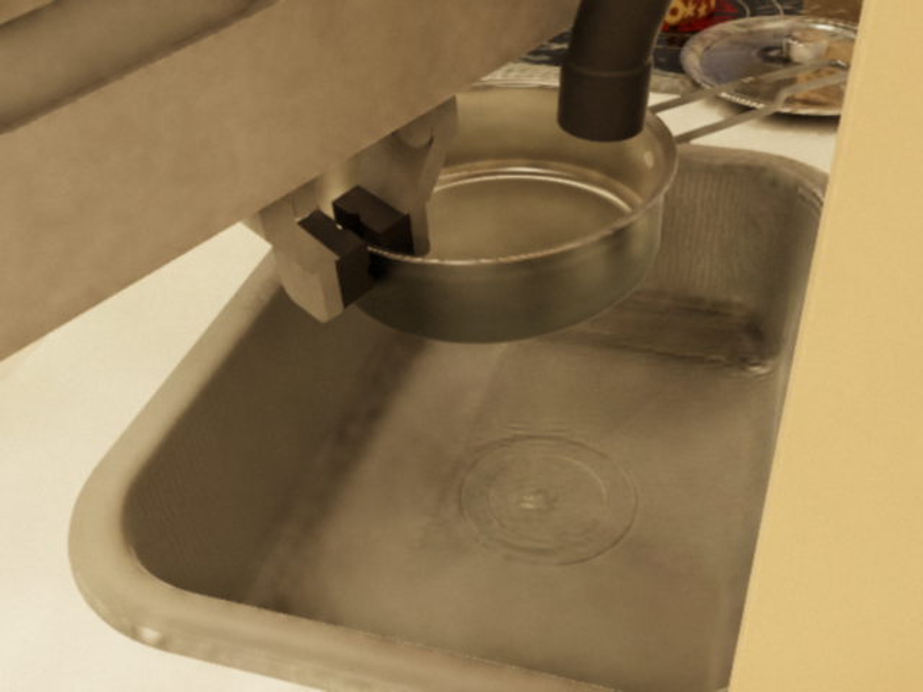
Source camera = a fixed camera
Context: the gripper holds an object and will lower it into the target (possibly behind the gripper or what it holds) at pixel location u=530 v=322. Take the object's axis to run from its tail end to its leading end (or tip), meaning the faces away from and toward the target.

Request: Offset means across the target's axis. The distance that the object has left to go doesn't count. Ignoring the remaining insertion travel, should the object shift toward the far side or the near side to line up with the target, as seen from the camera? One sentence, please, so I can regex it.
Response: It should shift toward the near side.
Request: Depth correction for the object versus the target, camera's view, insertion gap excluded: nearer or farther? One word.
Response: nearer
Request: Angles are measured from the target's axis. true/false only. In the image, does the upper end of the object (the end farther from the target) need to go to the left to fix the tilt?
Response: false
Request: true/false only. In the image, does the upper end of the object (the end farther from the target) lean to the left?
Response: true
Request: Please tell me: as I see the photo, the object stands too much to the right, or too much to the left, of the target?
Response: Too much to the left
